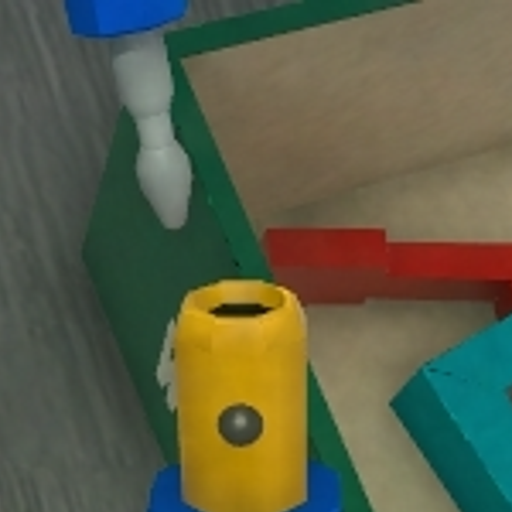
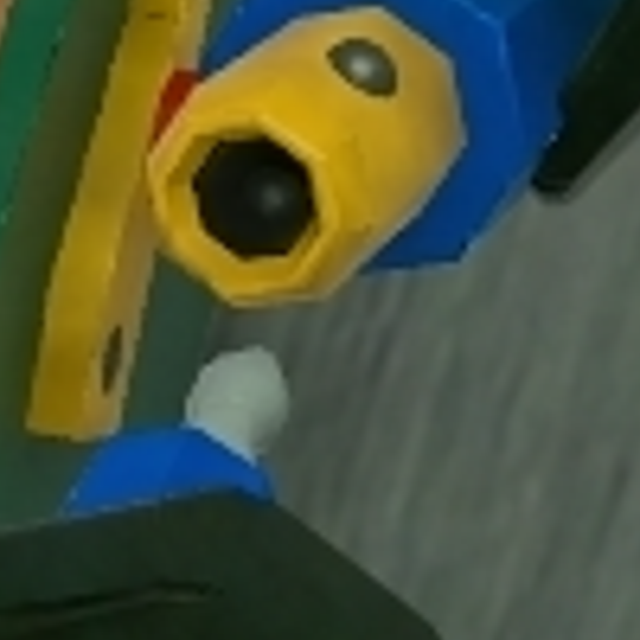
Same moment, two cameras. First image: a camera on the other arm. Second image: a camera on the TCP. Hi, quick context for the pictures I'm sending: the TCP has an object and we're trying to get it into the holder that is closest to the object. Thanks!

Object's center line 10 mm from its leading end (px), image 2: (213, 454)
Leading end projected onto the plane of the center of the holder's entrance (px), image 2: (296, 325)

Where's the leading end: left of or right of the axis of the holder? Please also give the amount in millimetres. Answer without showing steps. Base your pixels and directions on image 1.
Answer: Left, 5.1 mm

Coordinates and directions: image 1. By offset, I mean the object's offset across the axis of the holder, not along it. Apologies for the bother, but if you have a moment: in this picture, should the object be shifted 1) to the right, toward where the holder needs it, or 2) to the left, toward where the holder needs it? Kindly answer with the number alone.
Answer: 1

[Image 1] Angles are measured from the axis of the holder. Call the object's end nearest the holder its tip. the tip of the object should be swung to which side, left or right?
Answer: left
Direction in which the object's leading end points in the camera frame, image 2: [0.20, -0.29, 0.94]
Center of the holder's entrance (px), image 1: (240, 301)
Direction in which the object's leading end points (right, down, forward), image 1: [0.17, 0.85, 0.50]
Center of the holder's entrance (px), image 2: (242, 204)
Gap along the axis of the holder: 5.4 mm
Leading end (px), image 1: (175, 227)
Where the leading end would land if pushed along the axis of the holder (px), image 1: (180, 288)
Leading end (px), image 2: (259, 363)
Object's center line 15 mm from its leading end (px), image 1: (137, 48)

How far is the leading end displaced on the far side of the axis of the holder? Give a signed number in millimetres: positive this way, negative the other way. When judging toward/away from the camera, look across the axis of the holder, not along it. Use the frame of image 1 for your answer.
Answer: 3.8

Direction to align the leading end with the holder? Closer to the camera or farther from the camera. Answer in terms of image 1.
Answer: Closer

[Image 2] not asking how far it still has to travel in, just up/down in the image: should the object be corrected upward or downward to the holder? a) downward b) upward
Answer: b

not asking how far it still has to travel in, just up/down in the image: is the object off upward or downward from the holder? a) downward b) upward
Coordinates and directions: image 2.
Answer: a
